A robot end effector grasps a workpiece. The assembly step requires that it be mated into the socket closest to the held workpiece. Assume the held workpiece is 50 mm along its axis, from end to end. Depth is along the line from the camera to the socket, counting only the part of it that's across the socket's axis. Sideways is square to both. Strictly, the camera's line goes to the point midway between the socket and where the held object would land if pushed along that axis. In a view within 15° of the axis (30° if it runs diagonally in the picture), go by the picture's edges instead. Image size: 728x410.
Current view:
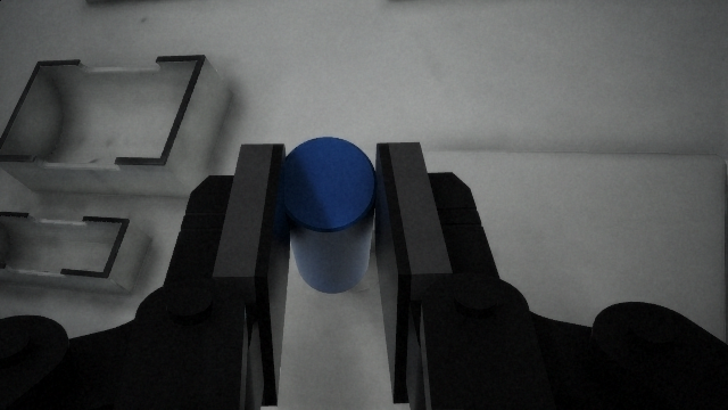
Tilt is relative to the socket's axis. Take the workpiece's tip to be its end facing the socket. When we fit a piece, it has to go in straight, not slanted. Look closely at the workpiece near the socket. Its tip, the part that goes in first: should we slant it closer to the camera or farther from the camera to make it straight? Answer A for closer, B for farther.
A

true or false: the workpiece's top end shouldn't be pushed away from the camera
false

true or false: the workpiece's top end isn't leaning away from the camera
true

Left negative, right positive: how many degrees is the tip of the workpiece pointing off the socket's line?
-9°

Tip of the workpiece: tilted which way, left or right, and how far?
9° to the left

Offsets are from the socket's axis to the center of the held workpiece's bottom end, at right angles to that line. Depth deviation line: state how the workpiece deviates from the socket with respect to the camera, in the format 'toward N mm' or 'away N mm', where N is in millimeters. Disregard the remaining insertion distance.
toward 8 mm

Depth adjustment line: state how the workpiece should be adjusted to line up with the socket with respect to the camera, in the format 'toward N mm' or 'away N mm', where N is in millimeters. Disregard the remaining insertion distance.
away 8 mm

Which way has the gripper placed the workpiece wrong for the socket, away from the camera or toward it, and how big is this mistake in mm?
Toward the camera, 8 mm.
